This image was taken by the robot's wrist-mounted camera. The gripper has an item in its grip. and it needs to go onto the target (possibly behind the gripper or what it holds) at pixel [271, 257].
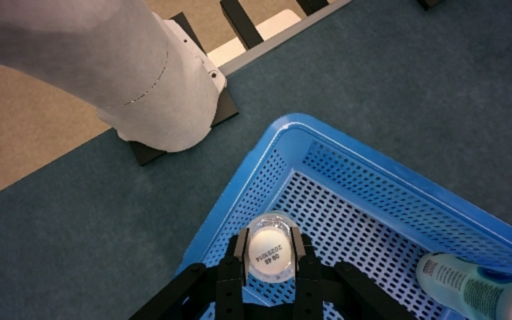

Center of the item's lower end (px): [270, 247]
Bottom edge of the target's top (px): [271, 275]
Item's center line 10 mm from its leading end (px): [269, 250]
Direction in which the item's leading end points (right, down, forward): [0.08, 0.17, 0.98]
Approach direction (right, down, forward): [0.09, 0.17, 0.98]
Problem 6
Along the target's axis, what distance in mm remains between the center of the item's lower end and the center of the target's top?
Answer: Unclear from nearly end-on: about 0 to 20 mm. A look from the side would settle it.
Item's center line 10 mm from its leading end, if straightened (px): [269, 250]
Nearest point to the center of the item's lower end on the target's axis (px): [270, 259]
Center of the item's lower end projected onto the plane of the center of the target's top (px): [270, 246]
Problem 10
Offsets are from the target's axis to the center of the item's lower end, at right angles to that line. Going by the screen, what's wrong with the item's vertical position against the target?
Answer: It's high
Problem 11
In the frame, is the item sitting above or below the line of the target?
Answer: Above
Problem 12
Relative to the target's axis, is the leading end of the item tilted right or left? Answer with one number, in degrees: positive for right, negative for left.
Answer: -1
